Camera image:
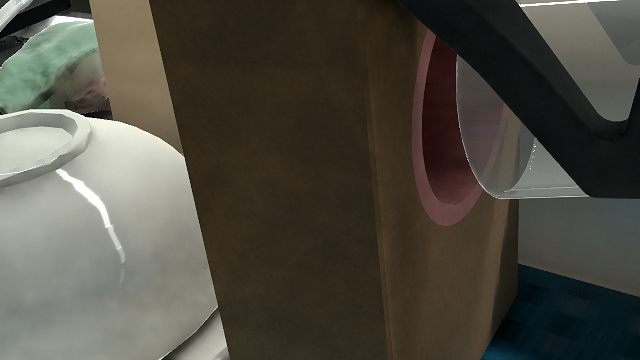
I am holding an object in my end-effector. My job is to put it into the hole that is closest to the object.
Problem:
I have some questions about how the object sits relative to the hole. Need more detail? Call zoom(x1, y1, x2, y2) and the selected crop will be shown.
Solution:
zoom(280, 0, 640, 360)
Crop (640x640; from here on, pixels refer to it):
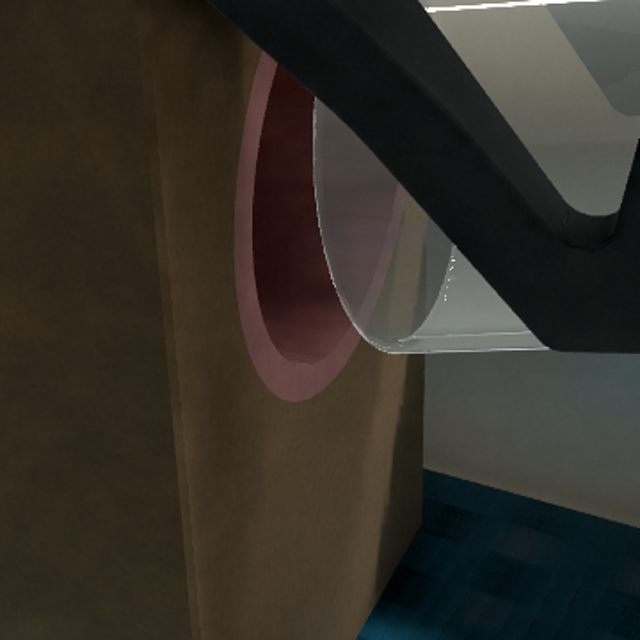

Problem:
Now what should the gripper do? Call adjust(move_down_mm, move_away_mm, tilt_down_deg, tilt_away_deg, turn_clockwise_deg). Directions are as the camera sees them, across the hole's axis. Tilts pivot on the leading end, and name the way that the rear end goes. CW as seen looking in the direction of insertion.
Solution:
adjust(2.0, -4.3, 9, 4, 0)
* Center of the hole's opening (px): (337,166)
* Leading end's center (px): (394,156)
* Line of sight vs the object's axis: 68 deg
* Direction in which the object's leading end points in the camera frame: [-0.81, -0.02, 0.58]
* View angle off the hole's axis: 70 deg
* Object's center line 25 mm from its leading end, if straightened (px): (612,180)
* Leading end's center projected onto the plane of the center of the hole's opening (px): (351,151)
